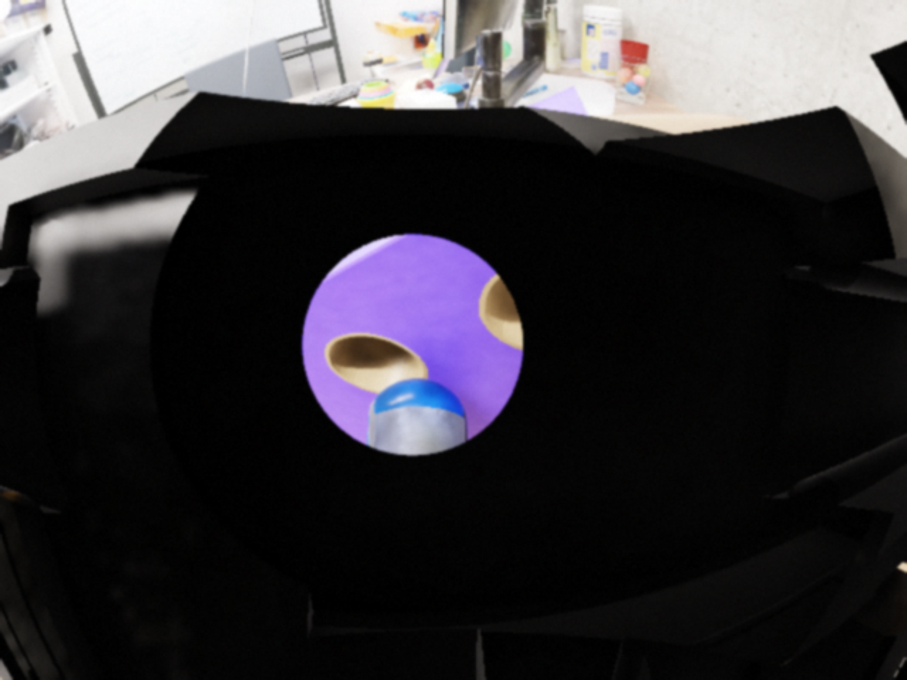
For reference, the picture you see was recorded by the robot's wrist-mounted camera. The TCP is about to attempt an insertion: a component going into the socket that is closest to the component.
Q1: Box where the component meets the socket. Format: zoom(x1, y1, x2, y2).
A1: zoom(260, 230, 550, 520)
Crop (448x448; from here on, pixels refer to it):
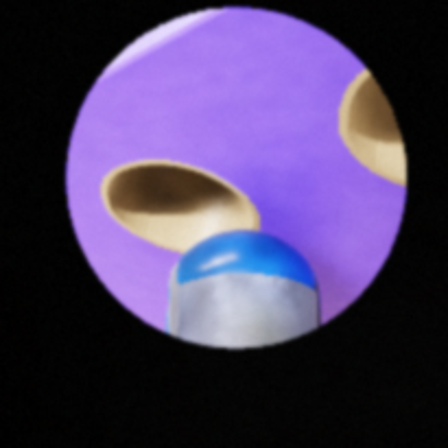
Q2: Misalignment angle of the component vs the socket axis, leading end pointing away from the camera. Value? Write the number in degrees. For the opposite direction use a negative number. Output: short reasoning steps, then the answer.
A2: Leading end at (242, 241)
10 mm back along its center line: (242, 281)
If it were straight, that would be at (234, 279)
The difference has a component of 0.1 px further from the camera
At about 2.02 px/mm, that's 0.1 / 2.02 = 0.0 mm
Its back end leans asin(0.0 / 10) = 0° that way
Answer: 0
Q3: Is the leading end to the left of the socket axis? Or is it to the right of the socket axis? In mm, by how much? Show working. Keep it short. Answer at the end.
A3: Leading end at (242, 241), socket at (179, 212)
Gap along the axis ≈ 3.0 mm
Pushed straight in, it lands at (244, 231)
Its miss has a component of 68.1 px to the right
Scale that way ≈ 4.31 px/mm
Offset = 68.1 / 4.31 = 15.8 mm
Answer: Right, 15.8 mm
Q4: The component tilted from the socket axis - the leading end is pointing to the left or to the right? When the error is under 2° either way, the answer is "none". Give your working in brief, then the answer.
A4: Leading end at (242, 241)
10 mm back along its center line: (242, 281)
If it were straight, that would be at (234, 279)
The difference has a component of 8.4 px to the right
At about 4.49 px/mm, that's 8.4 / 4.49 = 1.9 mm
Its back end leans asin(1.9 / 10) = 11° that way, so its leading end points to the left
Answer: Left
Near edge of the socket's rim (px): (186, 168)
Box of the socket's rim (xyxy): [107, 164, 253, 251]
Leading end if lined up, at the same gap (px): (176, 222)
